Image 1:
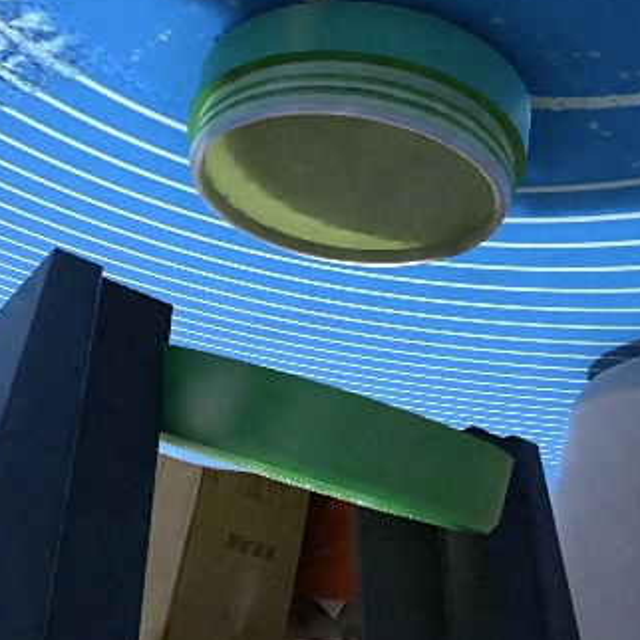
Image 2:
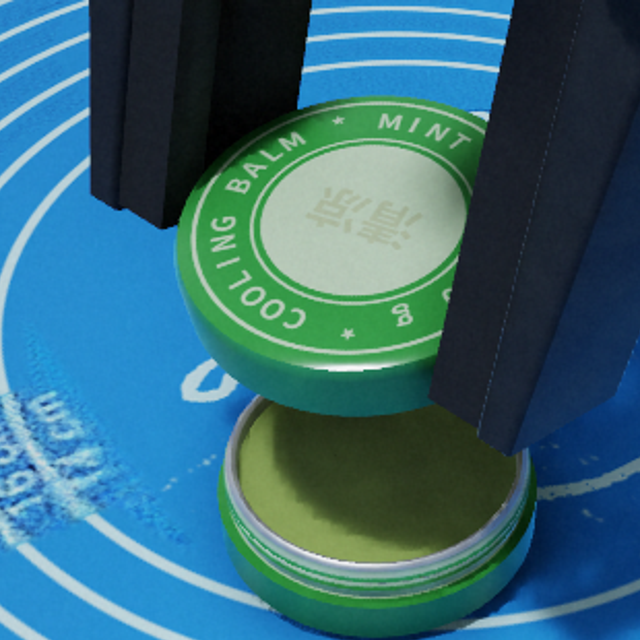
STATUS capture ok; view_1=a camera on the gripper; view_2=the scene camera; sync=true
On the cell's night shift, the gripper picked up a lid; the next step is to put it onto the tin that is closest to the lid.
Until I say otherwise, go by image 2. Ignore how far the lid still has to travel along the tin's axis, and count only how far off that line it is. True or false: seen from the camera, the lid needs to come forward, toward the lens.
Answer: True

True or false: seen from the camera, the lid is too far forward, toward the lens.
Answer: False

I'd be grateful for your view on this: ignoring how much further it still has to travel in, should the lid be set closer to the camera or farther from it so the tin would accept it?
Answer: closer

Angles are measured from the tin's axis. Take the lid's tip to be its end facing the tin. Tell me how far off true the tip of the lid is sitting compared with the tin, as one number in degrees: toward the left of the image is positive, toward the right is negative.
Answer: -7°

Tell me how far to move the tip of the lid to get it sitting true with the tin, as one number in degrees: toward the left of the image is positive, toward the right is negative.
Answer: 7°

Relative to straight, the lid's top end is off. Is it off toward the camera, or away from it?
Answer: toward
